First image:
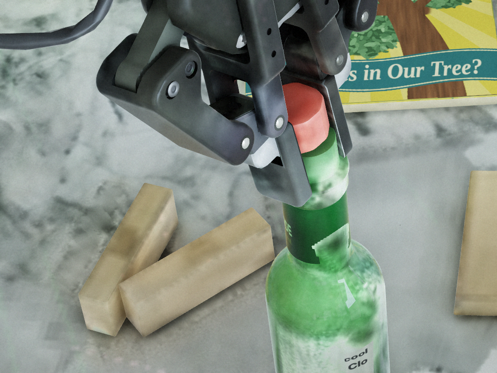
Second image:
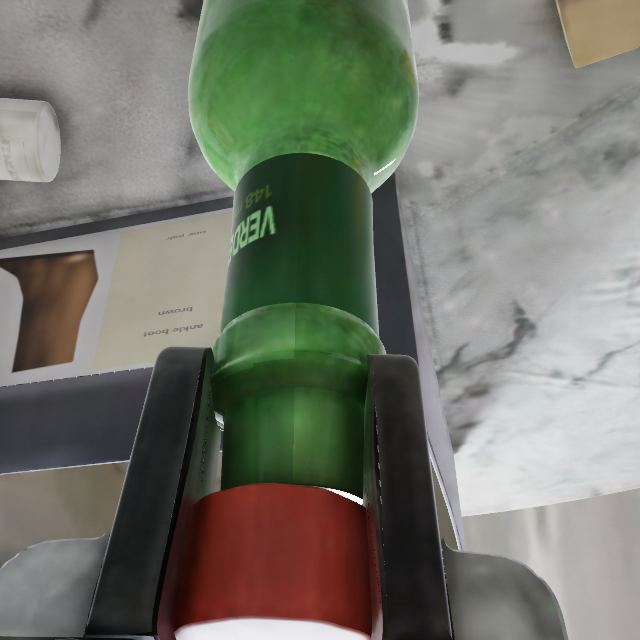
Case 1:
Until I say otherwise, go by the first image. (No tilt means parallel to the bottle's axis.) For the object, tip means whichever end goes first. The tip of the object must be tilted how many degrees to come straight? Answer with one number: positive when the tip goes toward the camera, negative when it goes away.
-3°
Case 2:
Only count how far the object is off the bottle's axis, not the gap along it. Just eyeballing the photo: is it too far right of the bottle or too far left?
It's too far left.
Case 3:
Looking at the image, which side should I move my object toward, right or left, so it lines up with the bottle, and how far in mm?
Right, 3.6 mm
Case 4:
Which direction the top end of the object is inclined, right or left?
It is inclined to the left.
